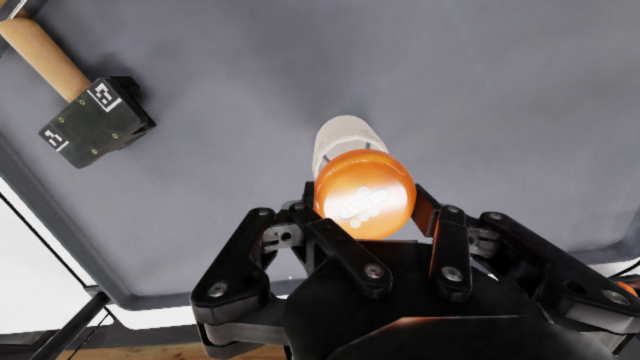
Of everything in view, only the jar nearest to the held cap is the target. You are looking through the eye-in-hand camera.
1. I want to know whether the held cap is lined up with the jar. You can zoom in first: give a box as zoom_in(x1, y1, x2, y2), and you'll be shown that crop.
zoom_in(300, 80, 450, 230)
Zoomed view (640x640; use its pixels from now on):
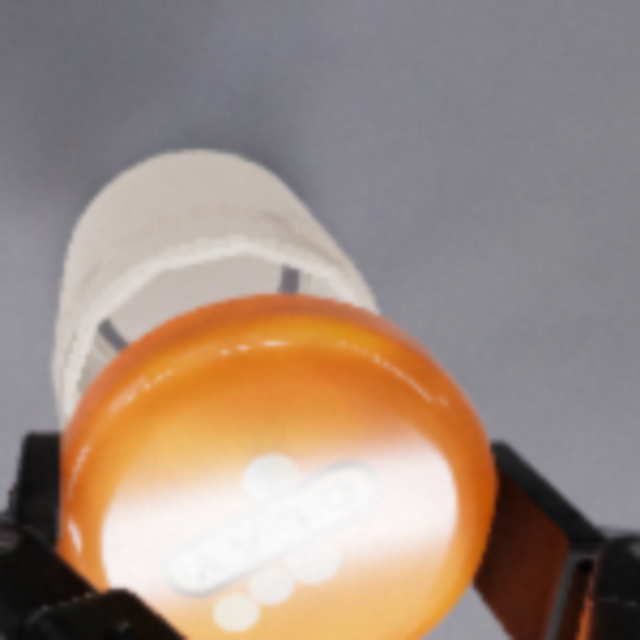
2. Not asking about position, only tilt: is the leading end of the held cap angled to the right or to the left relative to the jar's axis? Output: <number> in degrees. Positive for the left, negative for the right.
0
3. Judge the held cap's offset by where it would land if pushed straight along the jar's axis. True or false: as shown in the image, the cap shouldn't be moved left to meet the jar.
False
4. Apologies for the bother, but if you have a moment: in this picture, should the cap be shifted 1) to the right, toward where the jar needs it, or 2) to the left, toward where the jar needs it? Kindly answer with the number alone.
2
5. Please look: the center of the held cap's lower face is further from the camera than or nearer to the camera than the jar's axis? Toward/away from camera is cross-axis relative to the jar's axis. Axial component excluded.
further
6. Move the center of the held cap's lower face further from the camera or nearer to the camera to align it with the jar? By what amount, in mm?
nearer, 4.8 mm
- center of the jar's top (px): (227, 404)
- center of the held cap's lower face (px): (261, 489)
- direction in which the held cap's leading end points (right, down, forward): [0.00, -0.45, 0.89]
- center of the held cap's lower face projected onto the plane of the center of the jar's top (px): (241, 422)
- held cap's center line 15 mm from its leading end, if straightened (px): (275, 536)
